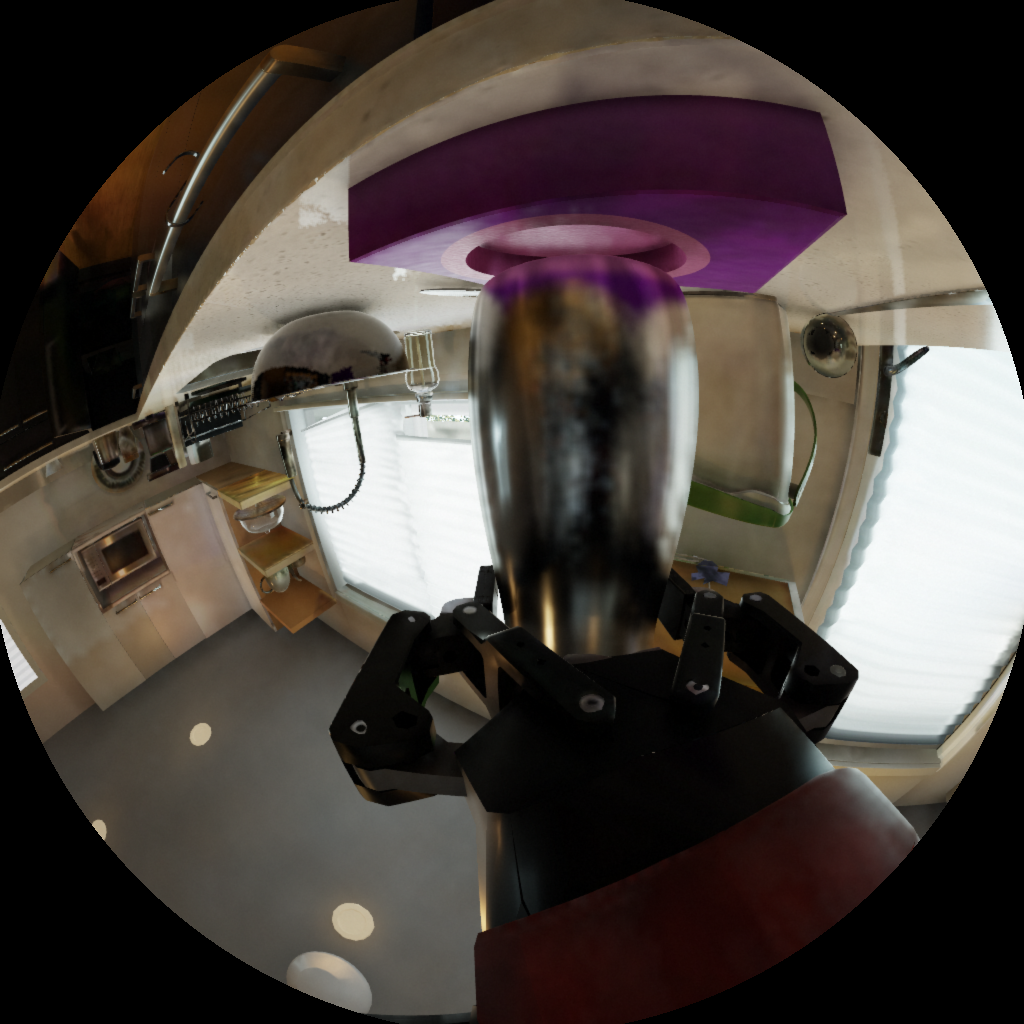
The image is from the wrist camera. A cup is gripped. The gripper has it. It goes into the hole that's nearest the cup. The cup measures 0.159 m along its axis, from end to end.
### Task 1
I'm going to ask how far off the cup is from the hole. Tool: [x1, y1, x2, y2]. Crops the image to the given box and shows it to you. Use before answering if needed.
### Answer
[270, 100, 860, 690]
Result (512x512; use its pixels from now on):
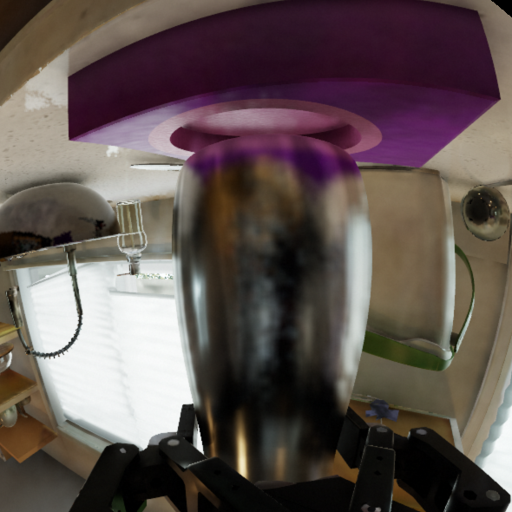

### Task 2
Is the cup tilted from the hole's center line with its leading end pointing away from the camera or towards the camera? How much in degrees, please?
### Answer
9 degrees away

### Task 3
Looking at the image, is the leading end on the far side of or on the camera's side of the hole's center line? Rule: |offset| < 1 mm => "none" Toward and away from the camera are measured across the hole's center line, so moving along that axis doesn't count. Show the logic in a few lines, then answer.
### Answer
Leading end at x=269, y=166, hole at x=266, y=138
Gap along the axis ≈ 14.6 mm
Pushed straight in, it lands at x=267, y=136
Its miss has a component of 2.6 px towards the camera
Scale that way ≈ 0.53 px/mm
Offset = 2.6 / 0.53 = 4.9 mm
Answer: Camera's side
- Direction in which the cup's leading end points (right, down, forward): [-0.05, -0.96, -0.27]
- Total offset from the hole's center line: 4.9 mm
